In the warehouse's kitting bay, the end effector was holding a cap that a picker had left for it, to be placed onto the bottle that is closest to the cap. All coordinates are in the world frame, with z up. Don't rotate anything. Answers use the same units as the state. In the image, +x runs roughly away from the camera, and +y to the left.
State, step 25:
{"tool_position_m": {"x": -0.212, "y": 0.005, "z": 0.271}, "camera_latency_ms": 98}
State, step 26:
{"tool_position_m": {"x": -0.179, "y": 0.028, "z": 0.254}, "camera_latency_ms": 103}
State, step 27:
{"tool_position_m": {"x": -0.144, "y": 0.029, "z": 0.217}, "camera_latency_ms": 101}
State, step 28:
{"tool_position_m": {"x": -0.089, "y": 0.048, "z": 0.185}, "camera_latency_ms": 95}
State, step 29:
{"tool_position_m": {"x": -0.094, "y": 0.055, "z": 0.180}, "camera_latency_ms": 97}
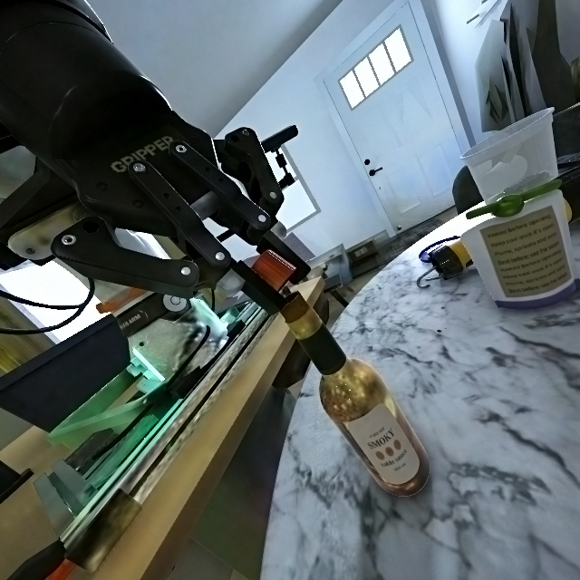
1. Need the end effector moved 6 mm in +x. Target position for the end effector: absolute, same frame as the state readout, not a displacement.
{"x": -0.088, "y": 0.055, "z": 0.180}

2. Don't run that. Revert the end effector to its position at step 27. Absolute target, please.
{"x": -0.144, "y": 0.029, "z": 0.217}
